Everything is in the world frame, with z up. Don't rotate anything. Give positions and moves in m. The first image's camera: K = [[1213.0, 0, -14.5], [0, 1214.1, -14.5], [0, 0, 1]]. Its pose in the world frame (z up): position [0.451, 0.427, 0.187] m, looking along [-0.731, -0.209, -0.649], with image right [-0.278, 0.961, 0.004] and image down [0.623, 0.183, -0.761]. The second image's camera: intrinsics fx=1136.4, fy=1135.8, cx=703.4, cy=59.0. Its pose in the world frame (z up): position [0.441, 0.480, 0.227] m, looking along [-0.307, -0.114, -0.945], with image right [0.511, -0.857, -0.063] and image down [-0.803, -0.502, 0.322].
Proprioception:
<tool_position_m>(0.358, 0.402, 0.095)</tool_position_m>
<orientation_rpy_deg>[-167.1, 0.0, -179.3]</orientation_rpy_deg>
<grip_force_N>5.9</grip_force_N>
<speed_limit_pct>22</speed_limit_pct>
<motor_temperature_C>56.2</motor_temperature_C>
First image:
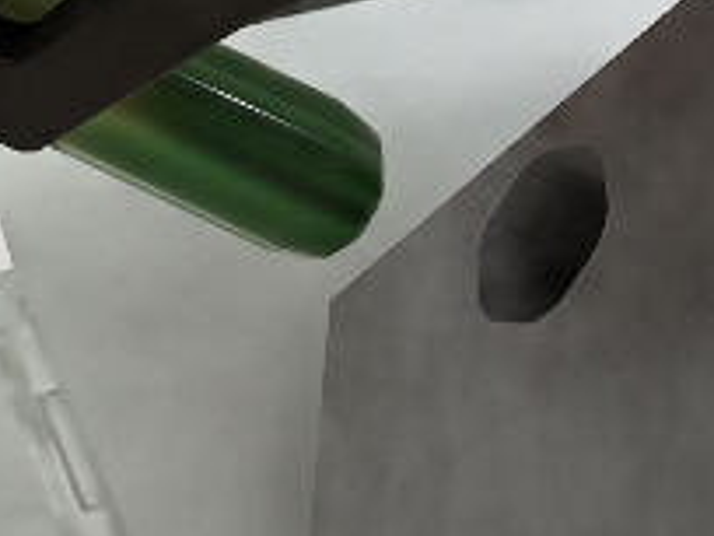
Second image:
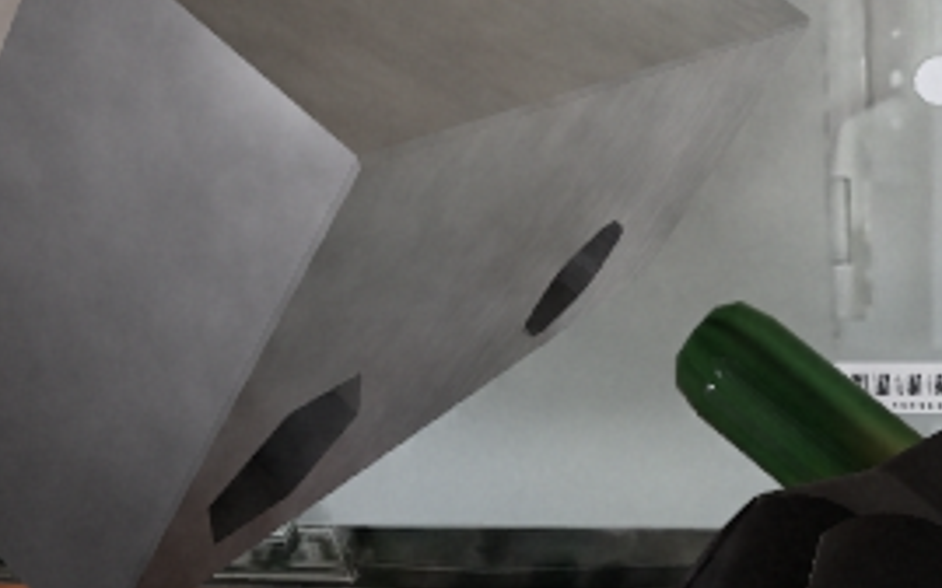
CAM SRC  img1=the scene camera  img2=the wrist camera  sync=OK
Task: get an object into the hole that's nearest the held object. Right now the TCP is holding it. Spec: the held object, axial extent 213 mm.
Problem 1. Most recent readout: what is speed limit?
22%
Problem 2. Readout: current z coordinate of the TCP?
0.095
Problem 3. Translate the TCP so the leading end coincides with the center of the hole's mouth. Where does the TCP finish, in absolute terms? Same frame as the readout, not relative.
(0.355, 0.420, 0.093)
